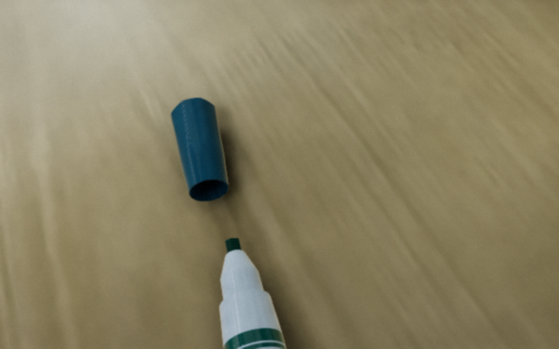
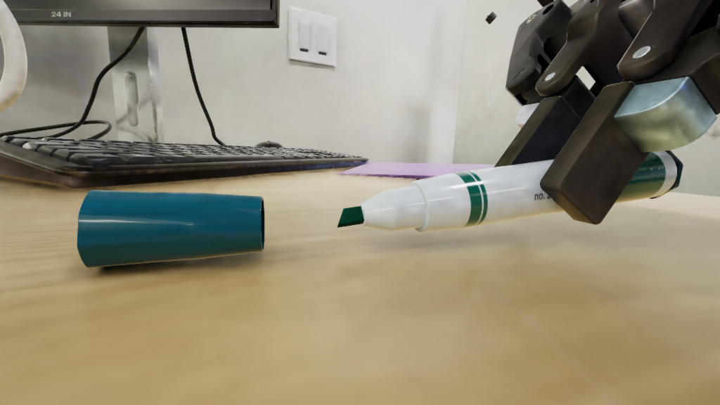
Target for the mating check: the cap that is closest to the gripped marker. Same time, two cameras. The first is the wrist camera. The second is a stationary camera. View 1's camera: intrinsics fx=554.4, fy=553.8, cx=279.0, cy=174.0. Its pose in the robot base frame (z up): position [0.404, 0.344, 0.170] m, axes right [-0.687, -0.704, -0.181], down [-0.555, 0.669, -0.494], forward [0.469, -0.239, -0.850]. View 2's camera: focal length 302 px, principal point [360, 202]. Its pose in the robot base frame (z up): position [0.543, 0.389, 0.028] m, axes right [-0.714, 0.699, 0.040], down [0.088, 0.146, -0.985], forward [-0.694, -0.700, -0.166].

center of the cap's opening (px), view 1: [209, 190]
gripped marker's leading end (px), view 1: [230, 237]
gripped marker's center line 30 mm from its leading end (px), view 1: [247, 320]
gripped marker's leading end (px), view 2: [336, 221]
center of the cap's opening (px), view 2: [262, 223]
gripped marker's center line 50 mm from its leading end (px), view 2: [490, 198]
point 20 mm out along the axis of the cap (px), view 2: [340, 221]
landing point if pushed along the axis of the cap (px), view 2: [263, 223]
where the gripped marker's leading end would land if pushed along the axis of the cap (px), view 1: [219, 188]

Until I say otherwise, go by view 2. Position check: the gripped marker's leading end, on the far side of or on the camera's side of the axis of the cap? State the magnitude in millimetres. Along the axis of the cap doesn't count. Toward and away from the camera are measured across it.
far side, 3.7 mm

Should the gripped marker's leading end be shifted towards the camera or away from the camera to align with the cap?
towards

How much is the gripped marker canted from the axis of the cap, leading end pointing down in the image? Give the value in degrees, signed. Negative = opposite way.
7.0

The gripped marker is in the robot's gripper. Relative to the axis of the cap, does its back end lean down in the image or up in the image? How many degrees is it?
up, 7.0°

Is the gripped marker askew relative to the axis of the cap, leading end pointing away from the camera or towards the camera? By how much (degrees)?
away, 0.8°
